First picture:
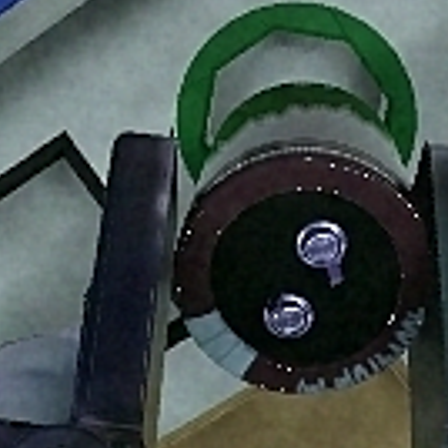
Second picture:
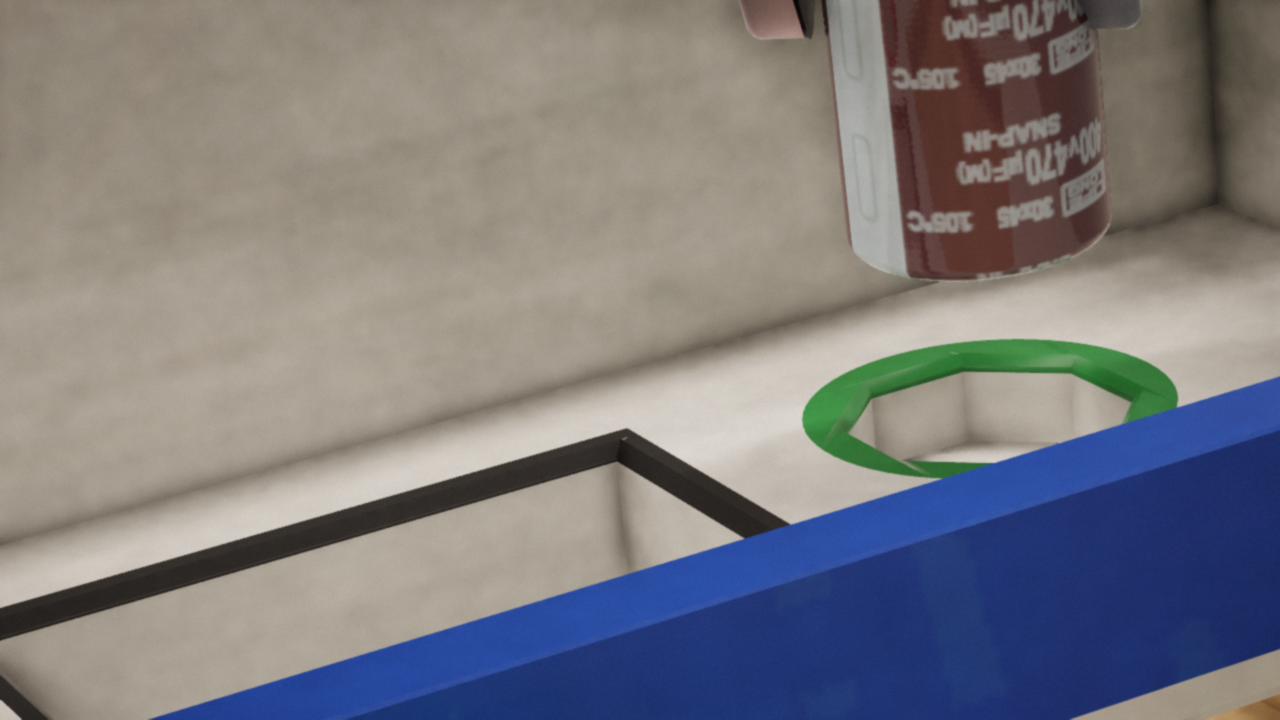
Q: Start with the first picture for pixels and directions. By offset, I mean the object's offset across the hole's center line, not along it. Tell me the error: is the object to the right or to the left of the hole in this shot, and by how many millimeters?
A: To the right, 1 millimeter
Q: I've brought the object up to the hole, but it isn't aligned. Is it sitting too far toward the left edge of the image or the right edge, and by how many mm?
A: The right edge, 1 mm
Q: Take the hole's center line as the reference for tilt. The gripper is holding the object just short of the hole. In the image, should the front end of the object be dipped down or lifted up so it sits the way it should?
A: down
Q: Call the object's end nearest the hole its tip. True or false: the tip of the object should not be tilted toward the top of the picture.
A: True
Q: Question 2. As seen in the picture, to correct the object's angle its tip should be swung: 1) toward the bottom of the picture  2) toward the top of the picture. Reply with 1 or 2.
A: 1
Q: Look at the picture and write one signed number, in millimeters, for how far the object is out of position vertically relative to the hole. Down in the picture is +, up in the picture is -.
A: +4 mm
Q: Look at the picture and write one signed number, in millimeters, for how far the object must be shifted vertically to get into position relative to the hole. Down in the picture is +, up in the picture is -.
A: -4 mm
